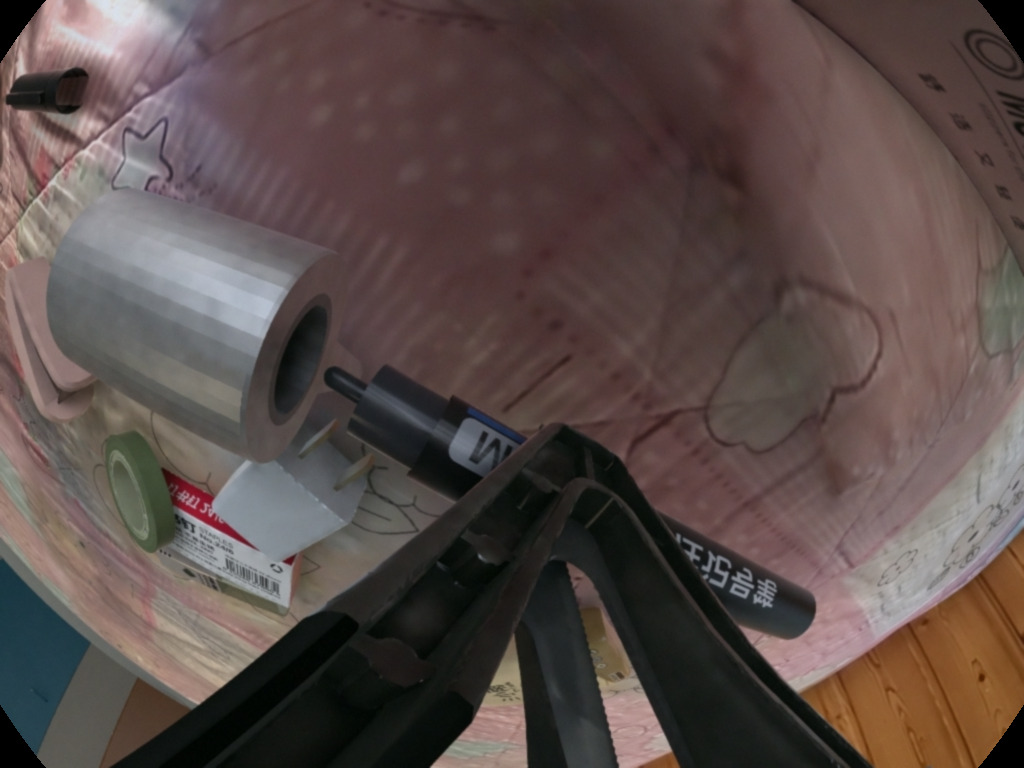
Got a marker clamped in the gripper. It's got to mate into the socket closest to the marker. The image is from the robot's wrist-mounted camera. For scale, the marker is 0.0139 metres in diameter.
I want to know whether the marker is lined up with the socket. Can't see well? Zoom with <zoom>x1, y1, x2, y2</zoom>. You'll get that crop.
<zoom>230, 270, 550, 590</zoom>
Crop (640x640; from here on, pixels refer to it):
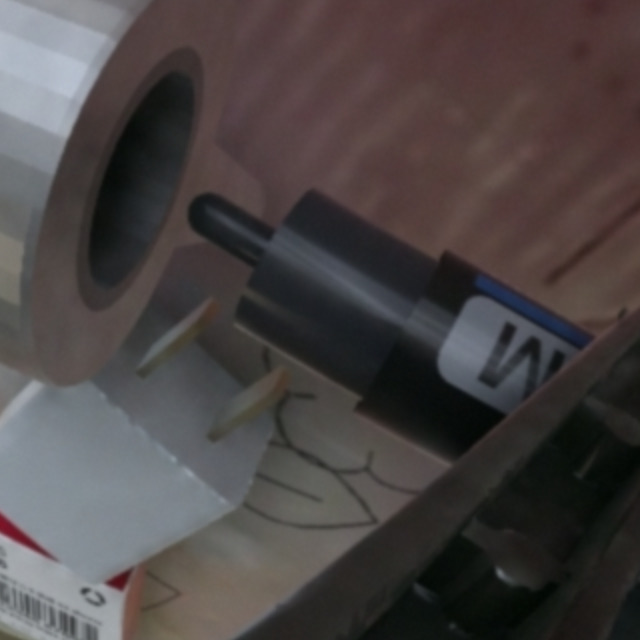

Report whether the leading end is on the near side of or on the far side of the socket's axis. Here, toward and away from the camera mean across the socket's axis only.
Far side

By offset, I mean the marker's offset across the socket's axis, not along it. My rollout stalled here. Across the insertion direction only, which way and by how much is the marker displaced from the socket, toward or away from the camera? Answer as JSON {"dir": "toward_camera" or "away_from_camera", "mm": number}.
{"dir": "away_from_camera", "mm": 4.4}

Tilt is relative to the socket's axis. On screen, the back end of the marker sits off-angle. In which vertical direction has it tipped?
Down
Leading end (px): (190,203)
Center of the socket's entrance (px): (144,180)
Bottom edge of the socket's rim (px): (105,290)
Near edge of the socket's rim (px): (107,165)
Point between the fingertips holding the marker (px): (638,442)
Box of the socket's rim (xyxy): [88, 69, 194, 290]
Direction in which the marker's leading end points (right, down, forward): [-0.85, -0.51, -0.13]
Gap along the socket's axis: 2.6 mm
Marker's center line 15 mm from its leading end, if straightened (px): (377,275)
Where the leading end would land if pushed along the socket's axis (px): (159,190)
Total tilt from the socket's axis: 10 degrees
